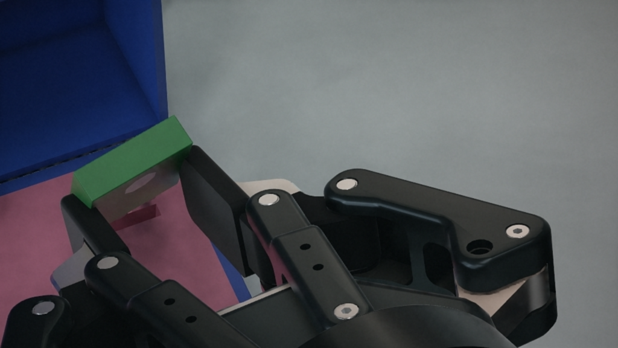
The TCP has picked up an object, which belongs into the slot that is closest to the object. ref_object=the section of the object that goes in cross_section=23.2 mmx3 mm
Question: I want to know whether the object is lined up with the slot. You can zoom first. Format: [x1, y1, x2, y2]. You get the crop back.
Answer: [0, 0, 250, 250]
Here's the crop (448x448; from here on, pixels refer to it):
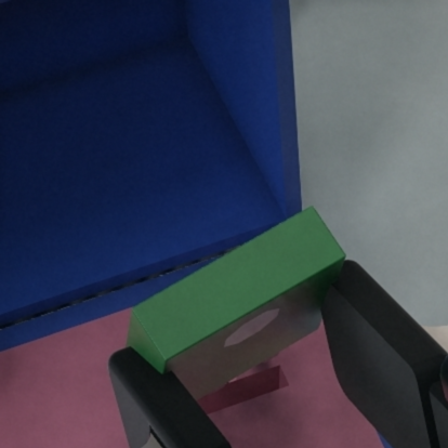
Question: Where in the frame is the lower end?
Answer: (210, 389)
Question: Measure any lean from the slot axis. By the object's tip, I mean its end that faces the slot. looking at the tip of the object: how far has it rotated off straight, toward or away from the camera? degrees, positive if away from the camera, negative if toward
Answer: +12°
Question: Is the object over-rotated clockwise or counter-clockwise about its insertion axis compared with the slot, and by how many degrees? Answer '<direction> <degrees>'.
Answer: counter-clockwise 11
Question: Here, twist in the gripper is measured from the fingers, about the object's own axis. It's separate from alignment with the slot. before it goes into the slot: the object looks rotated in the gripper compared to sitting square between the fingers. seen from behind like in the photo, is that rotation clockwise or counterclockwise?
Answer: counterclockwise
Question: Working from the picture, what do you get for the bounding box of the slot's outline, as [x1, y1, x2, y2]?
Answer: [135, 368, 286, 435]
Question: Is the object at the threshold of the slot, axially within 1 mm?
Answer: yes
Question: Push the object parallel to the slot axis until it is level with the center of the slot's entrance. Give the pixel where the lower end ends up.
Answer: (210, 391)
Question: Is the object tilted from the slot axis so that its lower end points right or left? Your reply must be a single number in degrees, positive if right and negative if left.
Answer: -5
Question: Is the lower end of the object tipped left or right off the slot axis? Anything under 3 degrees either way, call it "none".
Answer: left
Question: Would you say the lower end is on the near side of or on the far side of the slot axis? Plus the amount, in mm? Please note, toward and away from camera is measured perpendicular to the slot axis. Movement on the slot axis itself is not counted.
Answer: 1.7 mm to the far side
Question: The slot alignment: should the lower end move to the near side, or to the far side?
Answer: near side
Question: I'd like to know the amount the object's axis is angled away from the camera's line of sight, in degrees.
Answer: 17
